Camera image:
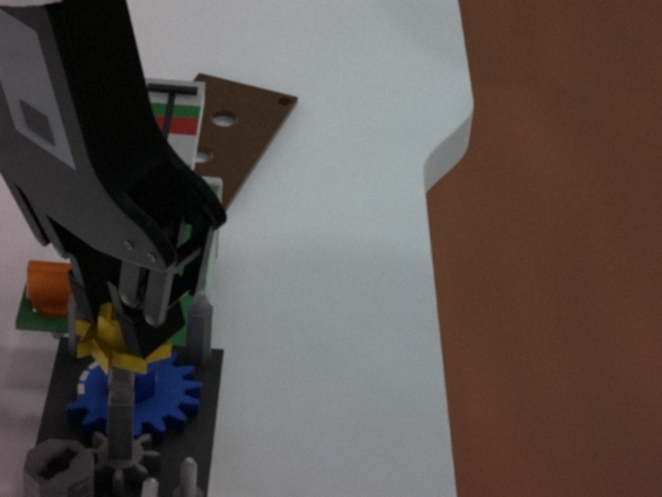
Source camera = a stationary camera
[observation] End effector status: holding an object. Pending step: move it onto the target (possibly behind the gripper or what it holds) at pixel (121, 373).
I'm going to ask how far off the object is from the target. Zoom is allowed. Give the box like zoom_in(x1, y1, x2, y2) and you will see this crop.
zoom_in(40, 280, 200, 440)
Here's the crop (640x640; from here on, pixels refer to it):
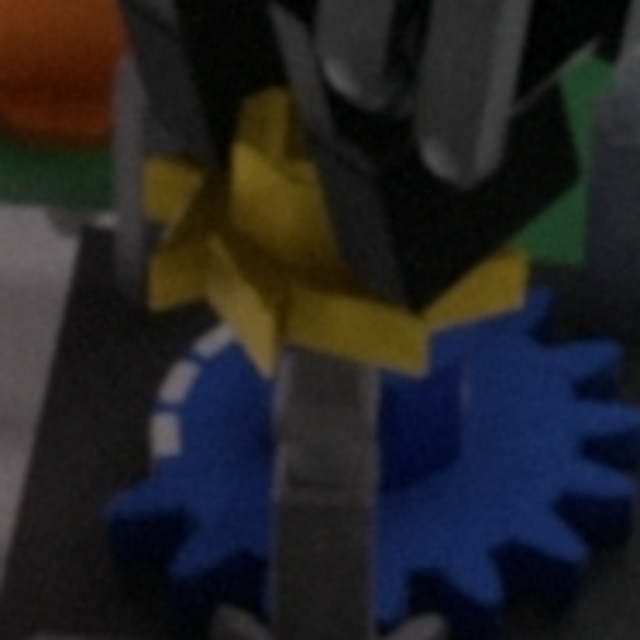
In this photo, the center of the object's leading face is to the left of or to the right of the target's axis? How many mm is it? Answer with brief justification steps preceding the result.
Bottom at [331, 262], target at [325, 371]
Gap along the axis ≈ 11.4 mm
Pushed straight on, it lands at [330, 370]
Its miss has a component of 4.8 px right
Scale that way ≈ 12.52 px/mm
Offset = 4.8 / 12.52 = 0.4 mm
So: Right, 0.4 mm
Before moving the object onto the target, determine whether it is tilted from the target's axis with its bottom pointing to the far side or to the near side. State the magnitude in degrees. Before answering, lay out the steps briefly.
Bottom at [331, 262]
10 mm back along its center line: [338, 162]
If it were straight, that would be at [333, 165]
The difference has a component of 3.6 px to the far side
At about 8.21 px/mm, that's 3.6 / 8.21 = 0.4 mm
Its rear end leans asin(0.4 / 10) = 2° that way, so its bottom points to the near side
So: Near side, 2 deg
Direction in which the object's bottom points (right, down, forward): [-0.12, 0.82, 0.56]
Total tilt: 4 deg
